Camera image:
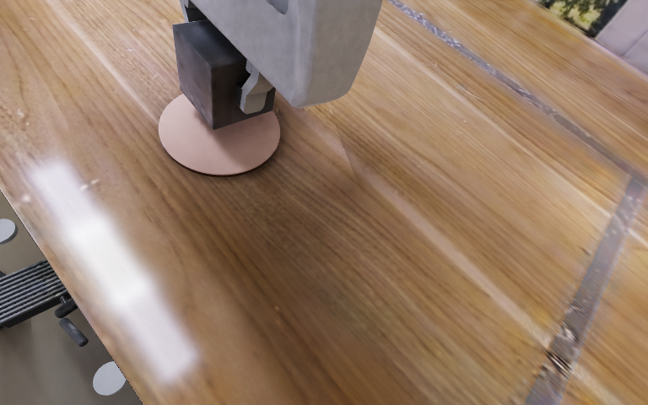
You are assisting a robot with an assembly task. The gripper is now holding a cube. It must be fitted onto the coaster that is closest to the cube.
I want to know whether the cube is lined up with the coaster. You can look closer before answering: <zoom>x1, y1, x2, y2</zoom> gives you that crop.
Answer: <zoom>70, 0, 340, 270</zoom>
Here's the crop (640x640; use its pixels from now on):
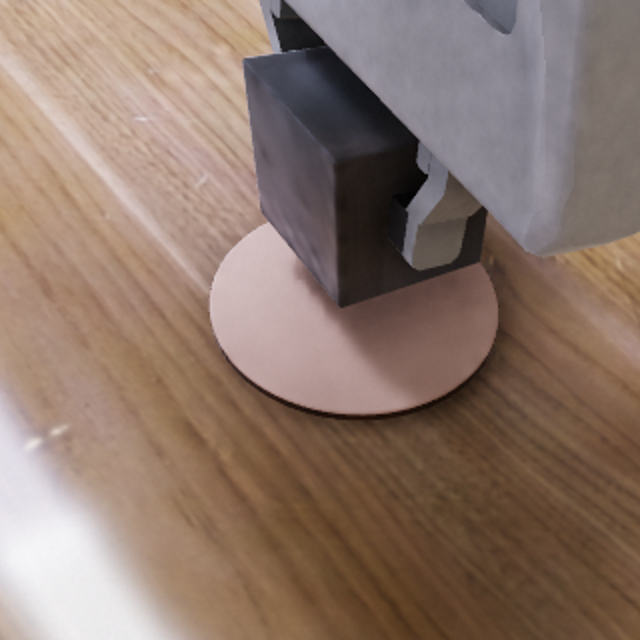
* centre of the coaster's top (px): (360, 299)
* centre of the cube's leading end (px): (372, 238)
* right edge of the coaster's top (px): (499, 302)
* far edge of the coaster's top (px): (356, 203)
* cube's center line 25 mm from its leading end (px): (373, 175)
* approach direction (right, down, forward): [-0.21, 0.51, 0.84]
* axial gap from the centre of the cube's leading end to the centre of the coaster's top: 16.1 mm
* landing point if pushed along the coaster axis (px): (374, 271)

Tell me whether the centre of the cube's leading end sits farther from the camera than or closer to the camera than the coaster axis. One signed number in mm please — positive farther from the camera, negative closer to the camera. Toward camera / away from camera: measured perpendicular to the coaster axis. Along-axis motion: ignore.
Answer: 13.7

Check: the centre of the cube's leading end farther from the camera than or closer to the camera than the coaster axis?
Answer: farther

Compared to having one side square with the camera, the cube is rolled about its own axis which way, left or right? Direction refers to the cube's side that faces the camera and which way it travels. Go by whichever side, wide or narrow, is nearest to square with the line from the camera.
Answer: right

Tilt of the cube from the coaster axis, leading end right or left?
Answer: left

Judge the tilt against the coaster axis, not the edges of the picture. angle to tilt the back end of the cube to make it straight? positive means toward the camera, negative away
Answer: +4°
